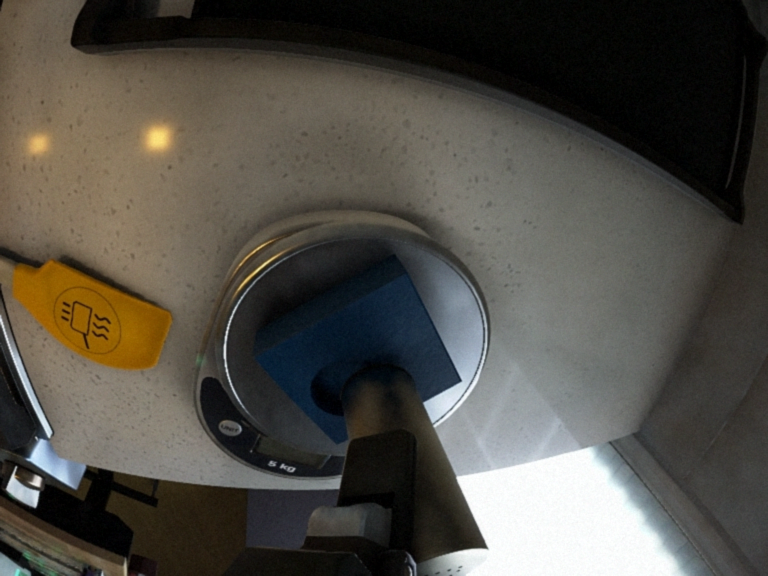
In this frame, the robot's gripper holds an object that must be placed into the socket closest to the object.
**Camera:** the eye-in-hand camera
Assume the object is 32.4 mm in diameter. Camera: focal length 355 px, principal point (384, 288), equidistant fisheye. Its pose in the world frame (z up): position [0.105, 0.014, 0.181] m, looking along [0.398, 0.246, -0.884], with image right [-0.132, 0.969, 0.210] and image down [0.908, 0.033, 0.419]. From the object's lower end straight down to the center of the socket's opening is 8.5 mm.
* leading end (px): (378, 393)
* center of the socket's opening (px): (349, 389)
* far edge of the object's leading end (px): (383, 418)
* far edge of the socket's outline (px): (356, 414)
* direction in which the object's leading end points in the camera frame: [-0.21, -0.41, 0.89]
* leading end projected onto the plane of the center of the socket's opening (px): (374, 381)
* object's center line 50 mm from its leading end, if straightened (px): (408, 490)
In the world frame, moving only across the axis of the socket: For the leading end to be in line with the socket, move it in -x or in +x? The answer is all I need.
+x
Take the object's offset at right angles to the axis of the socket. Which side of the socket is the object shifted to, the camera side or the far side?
The camera side, 1.1 mm.
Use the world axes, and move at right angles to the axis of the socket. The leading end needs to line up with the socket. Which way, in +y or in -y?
-y
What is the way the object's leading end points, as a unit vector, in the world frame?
[0.01, 0.00, -1.00]
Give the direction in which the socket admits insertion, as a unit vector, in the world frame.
[0.00, 0.00, -1.00]
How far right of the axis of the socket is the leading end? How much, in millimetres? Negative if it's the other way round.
+11.8
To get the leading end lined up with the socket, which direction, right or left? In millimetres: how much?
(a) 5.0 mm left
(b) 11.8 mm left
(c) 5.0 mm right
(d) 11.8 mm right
b
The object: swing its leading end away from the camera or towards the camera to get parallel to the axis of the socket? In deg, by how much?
towards, 1°
